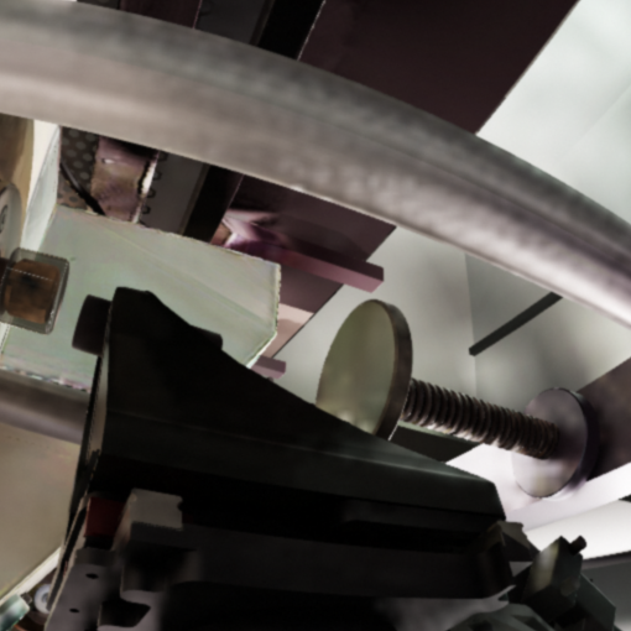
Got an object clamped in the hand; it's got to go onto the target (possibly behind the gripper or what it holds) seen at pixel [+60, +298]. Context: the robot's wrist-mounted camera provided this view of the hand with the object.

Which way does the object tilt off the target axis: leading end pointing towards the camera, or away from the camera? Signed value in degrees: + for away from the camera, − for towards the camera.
1
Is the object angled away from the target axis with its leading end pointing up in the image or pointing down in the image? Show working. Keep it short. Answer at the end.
Leading end at (79, 321)
10 mm back along its center line: (109, 330)
If it were straight, that would be at (109, 329)
The difference has a component of 1.1 px down in the image
At about 3.17 px/mm, that's 1.1 / 3.17 = 0.3 mm
Its tail end leans asin(0.3 / 10) = 2° that way, so its leading end points up in the image
Final answer: up
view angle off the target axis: 85°
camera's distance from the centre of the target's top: 17.6 cm
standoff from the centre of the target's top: 7.3 mm
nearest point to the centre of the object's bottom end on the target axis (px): (83, 304)
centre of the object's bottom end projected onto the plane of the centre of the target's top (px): (56, 315)
